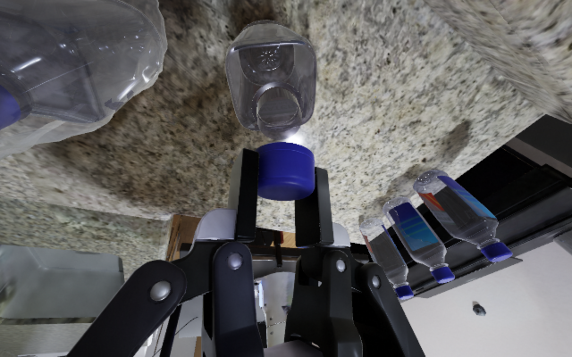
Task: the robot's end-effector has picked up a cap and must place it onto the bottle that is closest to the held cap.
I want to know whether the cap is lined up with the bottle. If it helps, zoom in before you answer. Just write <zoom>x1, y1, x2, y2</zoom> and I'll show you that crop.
<zoom>210, 60, 370, 220</zoom>
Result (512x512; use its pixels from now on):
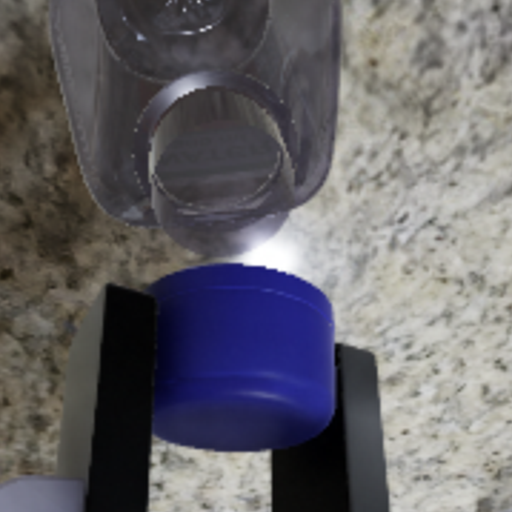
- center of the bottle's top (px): (223, 194)
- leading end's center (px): (234, 317)
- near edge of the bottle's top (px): (210, 121)
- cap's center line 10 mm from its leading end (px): (232, 375)
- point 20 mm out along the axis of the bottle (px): (236, 256)
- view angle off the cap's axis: 61°
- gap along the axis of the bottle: 24 mm
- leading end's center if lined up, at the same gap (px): (239, 269)
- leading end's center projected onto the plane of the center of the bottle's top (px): (220, 238)
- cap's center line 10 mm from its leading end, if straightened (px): (241, 359)
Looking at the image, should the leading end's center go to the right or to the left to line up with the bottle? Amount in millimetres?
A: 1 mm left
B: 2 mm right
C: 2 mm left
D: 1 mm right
B
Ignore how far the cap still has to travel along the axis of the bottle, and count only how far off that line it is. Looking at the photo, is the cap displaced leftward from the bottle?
Yes
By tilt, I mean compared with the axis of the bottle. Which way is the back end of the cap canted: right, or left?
It's canted left.
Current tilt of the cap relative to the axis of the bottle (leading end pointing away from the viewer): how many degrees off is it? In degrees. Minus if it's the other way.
-22
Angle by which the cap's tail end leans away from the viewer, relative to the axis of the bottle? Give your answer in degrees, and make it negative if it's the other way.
22
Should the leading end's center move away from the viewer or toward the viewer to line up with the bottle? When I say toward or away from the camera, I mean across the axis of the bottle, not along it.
toward
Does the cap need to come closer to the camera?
Yes.
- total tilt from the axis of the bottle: 25°
